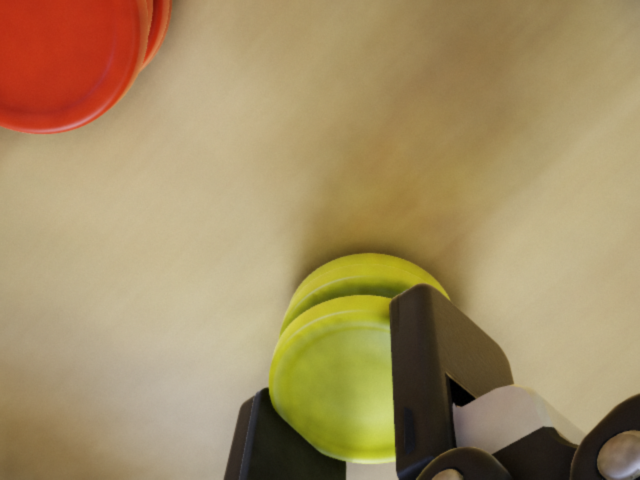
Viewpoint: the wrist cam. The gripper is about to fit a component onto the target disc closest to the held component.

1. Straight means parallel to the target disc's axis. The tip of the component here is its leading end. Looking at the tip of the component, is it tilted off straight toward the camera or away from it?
Toward
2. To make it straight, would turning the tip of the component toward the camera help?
No
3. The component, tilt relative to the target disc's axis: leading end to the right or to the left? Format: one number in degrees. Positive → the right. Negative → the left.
0
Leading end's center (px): (365, 372)
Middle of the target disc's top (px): (368, 358)
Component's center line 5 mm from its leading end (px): (364, 391)
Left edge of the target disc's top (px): (276, 353)
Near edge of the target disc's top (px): (372, 276)
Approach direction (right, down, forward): [0.08, -0.42, 0.90]
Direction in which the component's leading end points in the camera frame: [0.09, -0.47, 0.88]
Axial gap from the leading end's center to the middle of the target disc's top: 4 mm
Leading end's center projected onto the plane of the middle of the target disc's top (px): (366, 359)
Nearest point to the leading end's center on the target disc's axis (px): (367, 370)
